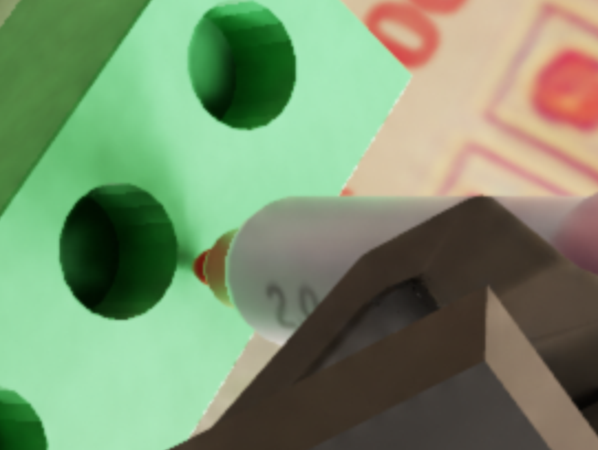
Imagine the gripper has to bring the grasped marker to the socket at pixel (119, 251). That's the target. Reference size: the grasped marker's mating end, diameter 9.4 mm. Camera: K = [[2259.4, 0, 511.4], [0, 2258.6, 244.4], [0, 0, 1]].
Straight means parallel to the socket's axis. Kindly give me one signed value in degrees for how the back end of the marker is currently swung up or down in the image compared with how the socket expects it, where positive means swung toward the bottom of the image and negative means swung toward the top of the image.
+2°

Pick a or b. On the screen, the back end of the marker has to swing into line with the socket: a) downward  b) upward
b

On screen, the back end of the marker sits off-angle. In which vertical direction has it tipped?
Down

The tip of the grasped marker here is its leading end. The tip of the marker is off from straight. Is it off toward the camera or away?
away

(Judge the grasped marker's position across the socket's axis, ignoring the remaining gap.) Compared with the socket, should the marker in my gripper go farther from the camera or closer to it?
It should go closer to the camera.

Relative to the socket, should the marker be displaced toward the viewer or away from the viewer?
Toward the viewer

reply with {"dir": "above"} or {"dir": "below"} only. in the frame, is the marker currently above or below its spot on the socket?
{"dir": "below"}

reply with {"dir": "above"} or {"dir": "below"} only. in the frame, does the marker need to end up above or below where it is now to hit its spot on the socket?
{"dir": "above"}
